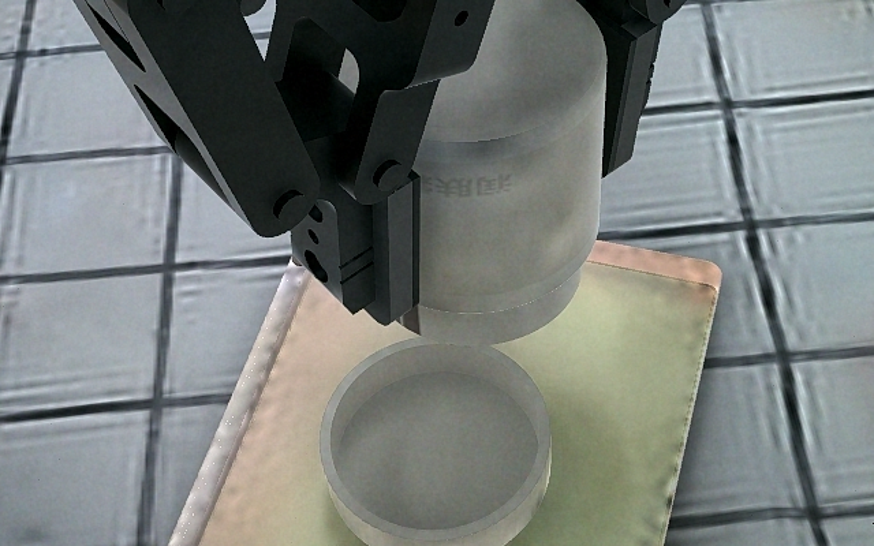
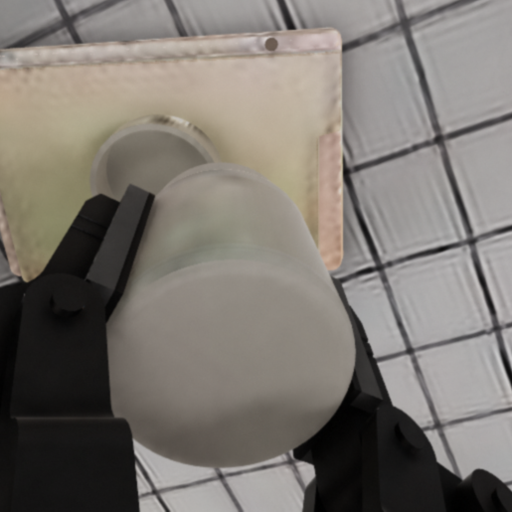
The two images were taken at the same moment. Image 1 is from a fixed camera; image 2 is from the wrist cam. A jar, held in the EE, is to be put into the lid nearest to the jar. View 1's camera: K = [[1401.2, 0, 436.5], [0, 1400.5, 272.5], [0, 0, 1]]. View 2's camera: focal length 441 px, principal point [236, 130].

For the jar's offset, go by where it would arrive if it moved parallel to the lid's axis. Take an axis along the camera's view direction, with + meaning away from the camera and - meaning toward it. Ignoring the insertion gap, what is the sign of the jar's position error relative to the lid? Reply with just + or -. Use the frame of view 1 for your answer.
+

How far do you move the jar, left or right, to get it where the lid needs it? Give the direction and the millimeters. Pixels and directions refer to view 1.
11.6 mm left

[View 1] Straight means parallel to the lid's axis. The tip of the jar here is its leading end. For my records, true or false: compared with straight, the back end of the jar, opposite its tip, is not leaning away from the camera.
False

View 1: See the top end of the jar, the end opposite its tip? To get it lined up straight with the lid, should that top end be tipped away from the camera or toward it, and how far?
Toward the camera, 7 degrees.

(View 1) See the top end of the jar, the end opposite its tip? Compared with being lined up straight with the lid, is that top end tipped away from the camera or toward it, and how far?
Away from the camera, 7 degrees.
